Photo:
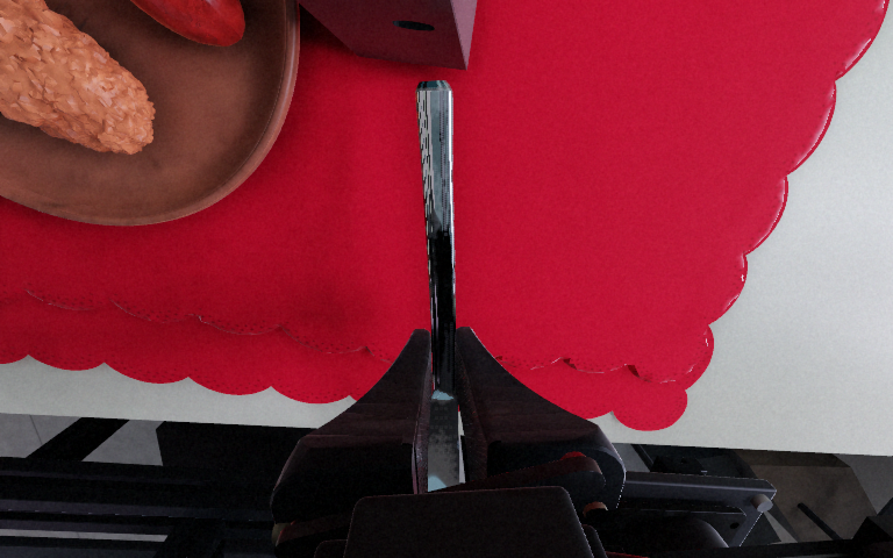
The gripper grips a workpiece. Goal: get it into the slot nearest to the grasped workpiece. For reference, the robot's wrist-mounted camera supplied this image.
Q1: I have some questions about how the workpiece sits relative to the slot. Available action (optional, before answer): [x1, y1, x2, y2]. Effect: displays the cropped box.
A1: [310, 0, 570, 260]
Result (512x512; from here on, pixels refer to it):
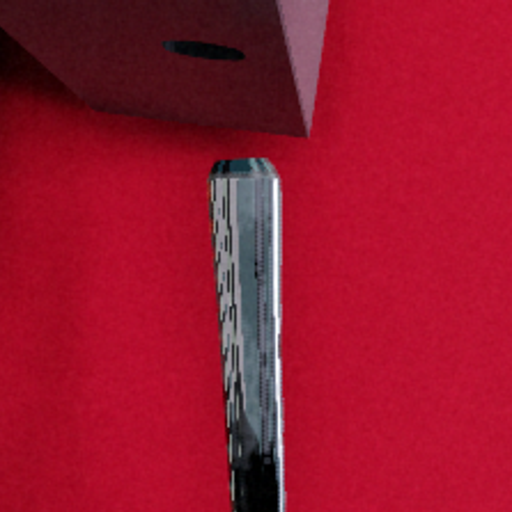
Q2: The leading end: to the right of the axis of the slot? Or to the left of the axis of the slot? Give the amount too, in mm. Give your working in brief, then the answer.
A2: Leading end at (242, 160), slot at (203, 50)
Gap along the axis ≈ 12.5 mm
Pushed straight in, it lands at (254, 54)
Its miss has a component of 51.9 px right
Scale that way ≈ 7.54 px/mm
Offset = 51.9 / 7.54 = 6.9 mm
Answer: right, 6.9 mm
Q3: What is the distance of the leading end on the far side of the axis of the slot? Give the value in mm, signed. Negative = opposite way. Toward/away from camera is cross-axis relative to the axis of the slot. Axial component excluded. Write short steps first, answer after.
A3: Leading end at (242, 160), slot at (203, 50)
Gap along the axis ≈ 12.5 mm
Pushed straight in, it lands at (254, 54)
Its miss has a component of 6.9 px to the near side
Scale that way ≈ 3.01 px/mm
Offset = 6.9 / 3.01 = 2.3 mm
Answer: -2.3
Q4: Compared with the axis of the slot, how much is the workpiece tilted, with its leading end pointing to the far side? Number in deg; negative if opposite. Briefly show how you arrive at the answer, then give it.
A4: If it were straight, the workpiece would be seen about 78° from end-on
It's seen about 81° from end-on
Its tail end leans 81 - 78 = 3° to the far side, so its leading end points to the near side
Answer: -3
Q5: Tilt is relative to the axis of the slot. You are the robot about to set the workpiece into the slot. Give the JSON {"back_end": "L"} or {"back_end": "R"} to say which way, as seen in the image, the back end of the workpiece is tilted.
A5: {"back_end": "R"}
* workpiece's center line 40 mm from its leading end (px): (251, 440)
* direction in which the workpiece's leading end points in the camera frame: [-0.02, -0.92, -0.39]
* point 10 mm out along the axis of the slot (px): (195, 135)
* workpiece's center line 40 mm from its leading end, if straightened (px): (210, 441)
